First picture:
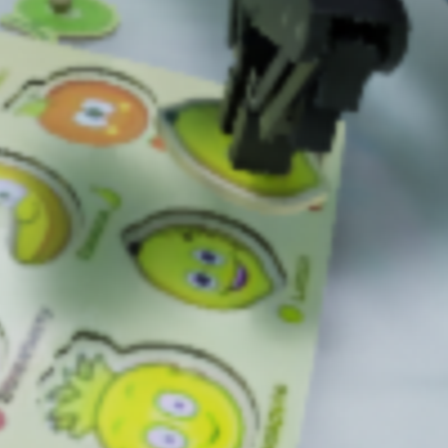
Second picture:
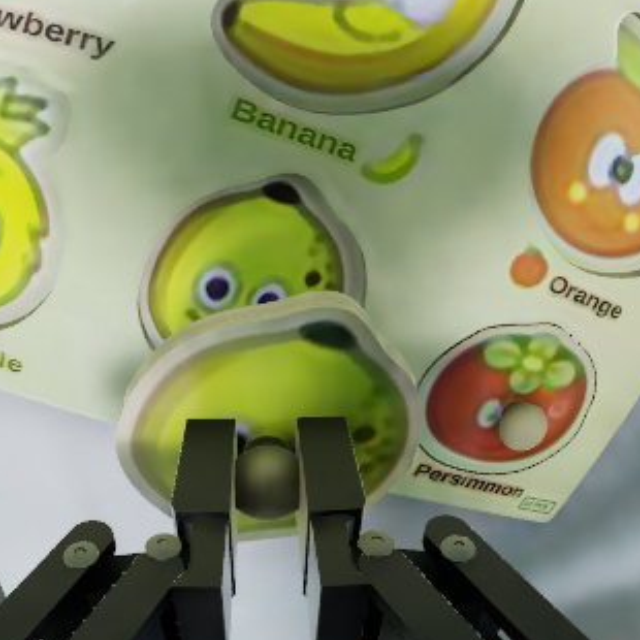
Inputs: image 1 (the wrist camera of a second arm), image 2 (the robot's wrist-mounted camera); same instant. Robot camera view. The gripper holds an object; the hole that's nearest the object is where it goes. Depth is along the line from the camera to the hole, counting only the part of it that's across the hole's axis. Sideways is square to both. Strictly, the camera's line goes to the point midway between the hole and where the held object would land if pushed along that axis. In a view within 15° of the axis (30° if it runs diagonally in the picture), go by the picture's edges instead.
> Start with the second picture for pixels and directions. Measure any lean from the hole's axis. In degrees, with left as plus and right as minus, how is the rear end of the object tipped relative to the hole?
+4°

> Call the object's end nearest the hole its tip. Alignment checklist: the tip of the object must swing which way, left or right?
left

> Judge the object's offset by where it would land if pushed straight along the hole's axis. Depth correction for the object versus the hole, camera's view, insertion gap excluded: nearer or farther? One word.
nearer

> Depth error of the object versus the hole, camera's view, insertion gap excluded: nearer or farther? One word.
farther

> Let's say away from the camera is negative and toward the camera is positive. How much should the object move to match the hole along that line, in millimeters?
+3.2 mm

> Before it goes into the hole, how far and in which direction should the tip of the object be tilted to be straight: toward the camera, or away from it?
9° away from the camera
